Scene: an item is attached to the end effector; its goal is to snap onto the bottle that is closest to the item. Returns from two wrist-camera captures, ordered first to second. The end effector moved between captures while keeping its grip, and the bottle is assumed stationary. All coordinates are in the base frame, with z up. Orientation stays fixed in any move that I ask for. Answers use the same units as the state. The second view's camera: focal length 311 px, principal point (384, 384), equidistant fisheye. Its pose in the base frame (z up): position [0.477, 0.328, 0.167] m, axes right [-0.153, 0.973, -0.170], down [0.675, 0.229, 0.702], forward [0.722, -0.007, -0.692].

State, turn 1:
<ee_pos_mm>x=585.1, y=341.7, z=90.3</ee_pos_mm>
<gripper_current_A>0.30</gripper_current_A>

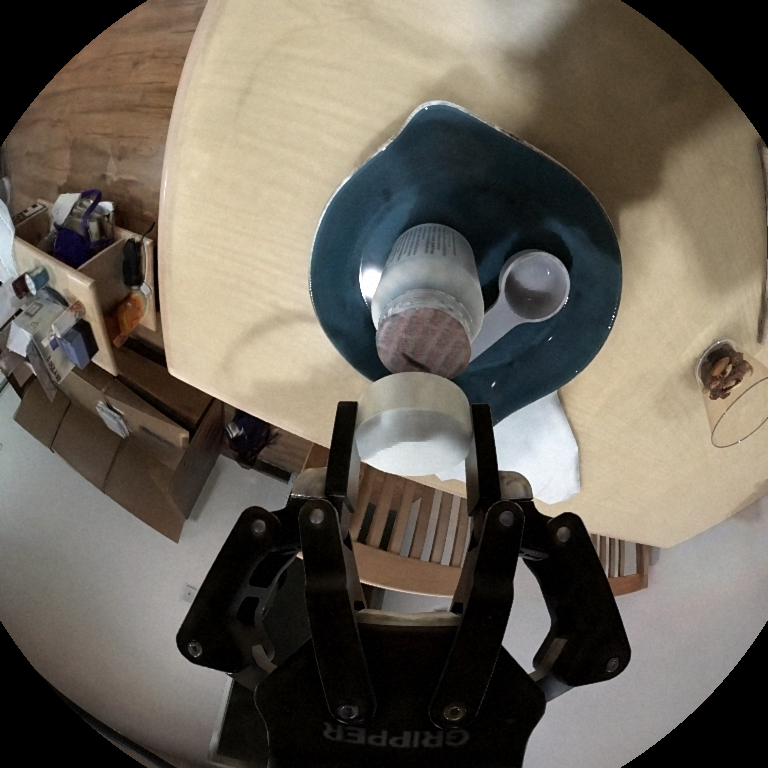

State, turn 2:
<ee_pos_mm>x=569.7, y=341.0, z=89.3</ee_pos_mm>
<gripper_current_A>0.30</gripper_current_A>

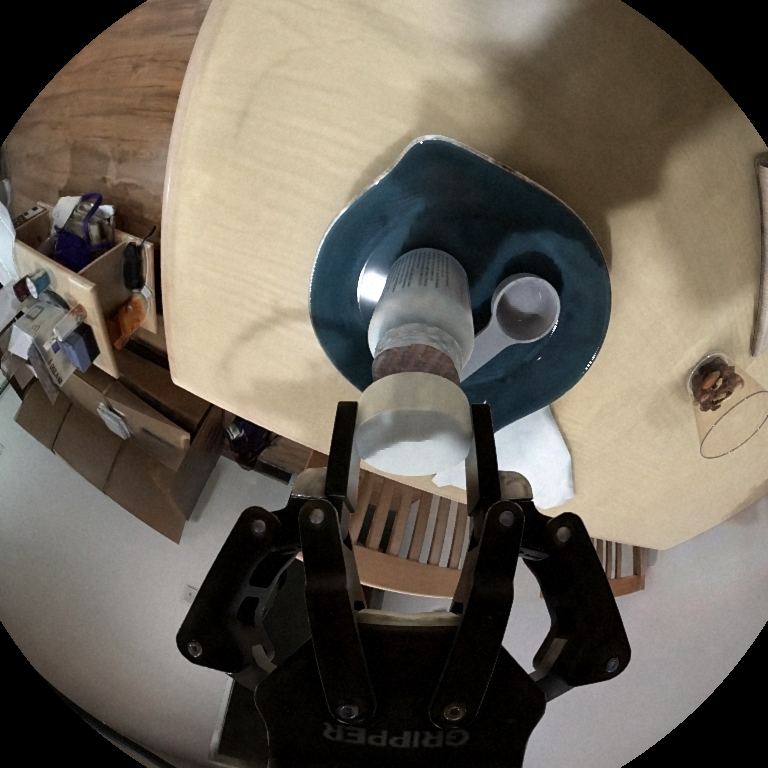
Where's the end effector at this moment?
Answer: x=569.7, y=341.0, z=89.3
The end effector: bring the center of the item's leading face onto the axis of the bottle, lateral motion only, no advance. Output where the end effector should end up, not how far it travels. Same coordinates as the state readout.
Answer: x=564.0, y=339.5, z=89.3
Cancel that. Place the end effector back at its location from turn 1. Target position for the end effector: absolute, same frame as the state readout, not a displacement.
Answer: x=585.1, y=341.7, z=90.3
